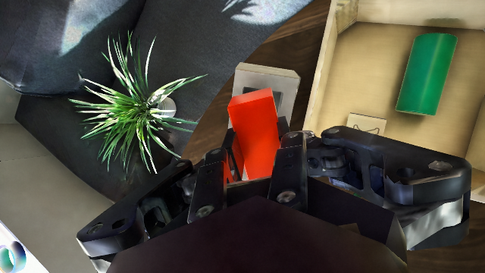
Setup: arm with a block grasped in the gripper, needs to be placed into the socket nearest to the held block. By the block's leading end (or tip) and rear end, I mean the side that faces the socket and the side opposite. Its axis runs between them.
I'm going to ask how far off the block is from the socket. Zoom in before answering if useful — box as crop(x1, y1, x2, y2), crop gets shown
crop(180, 10, 350, 180)
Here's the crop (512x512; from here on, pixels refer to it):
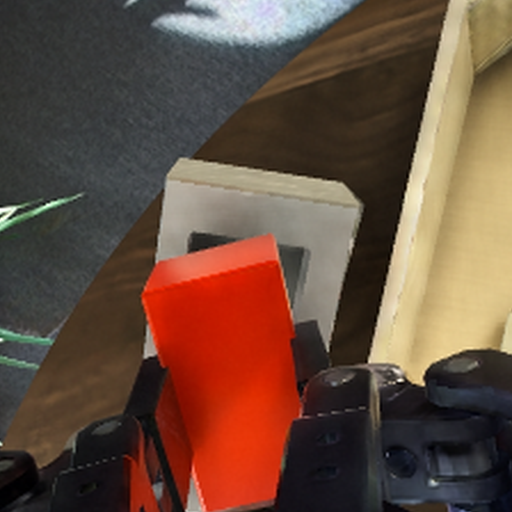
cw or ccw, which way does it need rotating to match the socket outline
cw
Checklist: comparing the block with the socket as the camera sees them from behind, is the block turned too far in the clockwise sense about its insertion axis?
No
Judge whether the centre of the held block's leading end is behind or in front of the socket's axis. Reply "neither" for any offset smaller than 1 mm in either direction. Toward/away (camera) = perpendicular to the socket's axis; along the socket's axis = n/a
in front
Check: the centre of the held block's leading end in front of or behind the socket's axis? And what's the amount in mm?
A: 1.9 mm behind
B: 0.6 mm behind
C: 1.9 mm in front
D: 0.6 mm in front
C
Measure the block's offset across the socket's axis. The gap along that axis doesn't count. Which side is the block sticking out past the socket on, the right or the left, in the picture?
right
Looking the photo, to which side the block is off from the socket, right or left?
Right
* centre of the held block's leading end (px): [242, 362]
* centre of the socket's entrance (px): [231, 354]
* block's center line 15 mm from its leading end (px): [241, 384]
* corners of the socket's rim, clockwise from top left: [189, 230], [312, 249], [268, 465], [158, 448]
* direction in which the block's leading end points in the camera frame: [0.08, -0.36, 0.93]
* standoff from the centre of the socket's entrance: 10.8 mm
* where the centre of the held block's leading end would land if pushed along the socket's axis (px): [242, 348]
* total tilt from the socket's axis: 1°
